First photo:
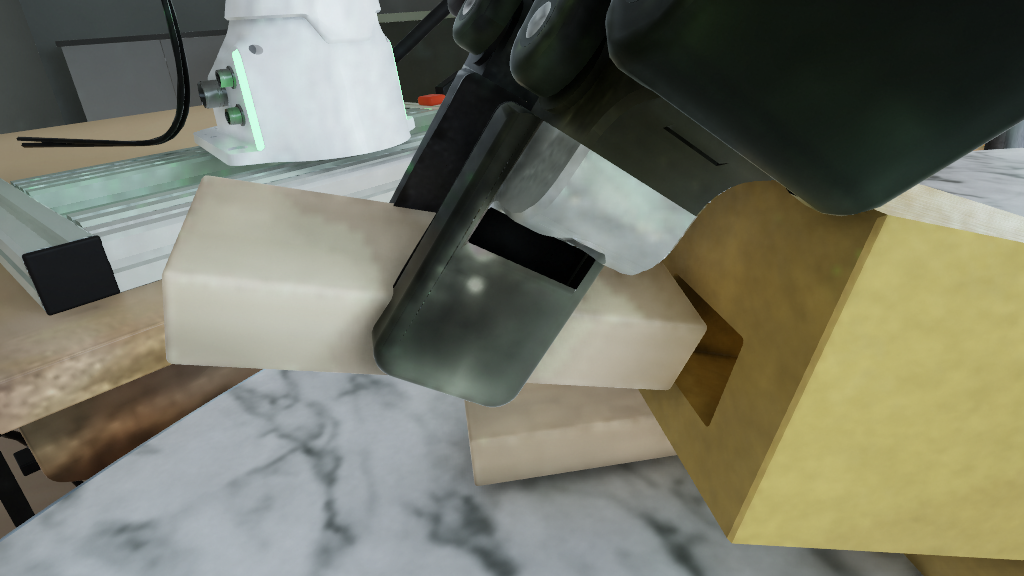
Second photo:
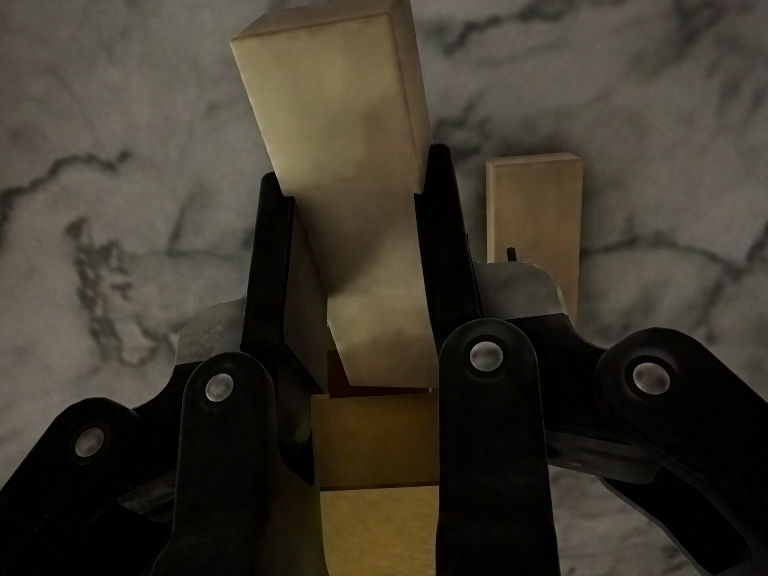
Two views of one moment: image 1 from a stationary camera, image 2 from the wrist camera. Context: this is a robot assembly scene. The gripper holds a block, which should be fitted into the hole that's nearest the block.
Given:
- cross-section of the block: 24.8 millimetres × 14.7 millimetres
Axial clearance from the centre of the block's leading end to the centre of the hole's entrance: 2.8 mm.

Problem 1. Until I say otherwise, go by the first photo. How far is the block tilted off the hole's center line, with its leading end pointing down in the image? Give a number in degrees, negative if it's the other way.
-2

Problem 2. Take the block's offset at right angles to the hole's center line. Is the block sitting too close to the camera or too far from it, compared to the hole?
Too far

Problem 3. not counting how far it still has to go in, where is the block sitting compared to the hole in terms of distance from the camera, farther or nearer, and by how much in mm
farther, 6.8 mm

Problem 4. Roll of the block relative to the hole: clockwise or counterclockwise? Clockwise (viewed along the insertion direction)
Clockwise

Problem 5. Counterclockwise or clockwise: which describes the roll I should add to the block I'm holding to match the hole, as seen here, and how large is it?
Counterclockwise, 13°.

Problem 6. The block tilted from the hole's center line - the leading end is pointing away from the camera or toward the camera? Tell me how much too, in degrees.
Away, 7°

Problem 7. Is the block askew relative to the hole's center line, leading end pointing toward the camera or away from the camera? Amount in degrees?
Away, 7°

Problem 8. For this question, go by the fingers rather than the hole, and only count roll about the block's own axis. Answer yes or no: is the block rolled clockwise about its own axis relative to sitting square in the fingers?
Yes
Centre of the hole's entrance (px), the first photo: (689, 343)
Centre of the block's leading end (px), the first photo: (659, 312)
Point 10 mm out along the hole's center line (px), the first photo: (635, 335)
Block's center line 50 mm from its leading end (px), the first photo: (375, 282)
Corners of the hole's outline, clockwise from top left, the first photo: (674, 271), (745, 339), (707, 429), (648, 346)
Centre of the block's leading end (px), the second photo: (408, 364)
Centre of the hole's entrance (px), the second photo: (374, 370)
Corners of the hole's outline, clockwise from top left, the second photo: (321, 350), (427, 344), (432, 392), (316, 399)
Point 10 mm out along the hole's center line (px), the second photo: (370, 338)
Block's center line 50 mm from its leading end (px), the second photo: (358, 166)
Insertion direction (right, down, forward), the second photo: [0.07, 0.80, 0.60]
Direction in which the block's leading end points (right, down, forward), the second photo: [0.20, 0.77, 0.60]
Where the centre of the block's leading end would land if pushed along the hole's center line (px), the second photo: (409, 373)
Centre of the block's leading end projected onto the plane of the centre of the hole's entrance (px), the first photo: (674, 314)

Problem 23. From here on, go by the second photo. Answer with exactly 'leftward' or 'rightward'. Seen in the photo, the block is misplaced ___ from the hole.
rightward
